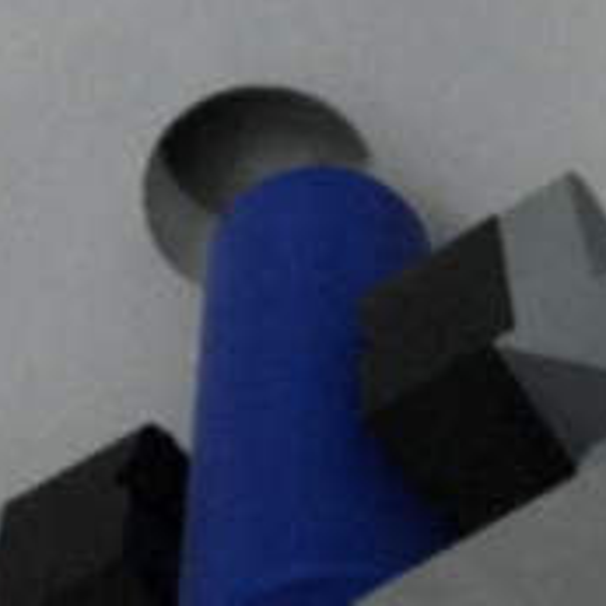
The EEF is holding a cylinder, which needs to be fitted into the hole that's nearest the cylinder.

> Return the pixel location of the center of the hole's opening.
(261, 197)
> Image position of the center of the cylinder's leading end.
(319, 268)
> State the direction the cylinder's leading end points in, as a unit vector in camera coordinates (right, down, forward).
[-0.02, -0.27, 0.96]
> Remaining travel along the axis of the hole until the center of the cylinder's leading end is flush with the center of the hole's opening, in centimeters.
0.6 cm
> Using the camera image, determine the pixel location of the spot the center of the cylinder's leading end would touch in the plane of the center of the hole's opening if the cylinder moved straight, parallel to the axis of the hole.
(319, 229)
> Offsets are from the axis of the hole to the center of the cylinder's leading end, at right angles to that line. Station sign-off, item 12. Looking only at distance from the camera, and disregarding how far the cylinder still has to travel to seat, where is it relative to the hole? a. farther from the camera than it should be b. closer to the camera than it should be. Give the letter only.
a
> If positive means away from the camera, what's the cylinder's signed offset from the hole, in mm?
+2 mm
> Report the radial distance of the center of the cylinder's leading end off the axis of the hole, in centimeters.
0.5 cm
